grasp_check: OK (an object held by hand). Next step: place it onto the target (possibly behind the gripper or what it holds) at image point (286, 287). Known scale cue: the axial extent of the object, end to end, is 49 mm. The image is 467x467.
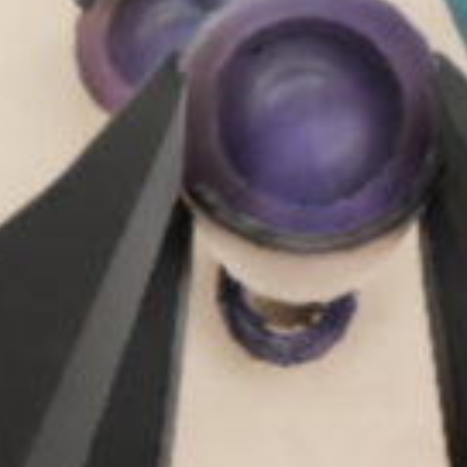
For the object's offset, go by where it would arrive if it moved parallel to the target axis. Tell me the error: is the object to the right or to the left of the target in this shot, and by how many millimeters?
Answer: To the right, 3.0 millimeters
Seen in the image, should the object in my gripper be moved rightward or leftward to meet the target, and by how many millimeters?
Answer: Leftward, 3.0 mm
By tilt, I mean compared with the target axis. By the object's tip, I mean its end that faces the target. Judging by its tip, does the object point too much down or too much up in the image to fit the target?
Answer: down
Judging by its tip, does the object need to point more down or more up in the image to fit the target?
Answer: up
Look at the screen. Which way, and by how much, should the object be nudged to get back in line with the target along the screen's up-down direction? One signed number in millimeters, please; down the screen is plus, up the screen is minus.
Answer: +13.4 mm
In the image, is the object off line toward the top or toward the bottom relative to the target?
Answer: Toward the top
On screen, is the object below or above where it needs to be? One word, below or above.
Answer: above
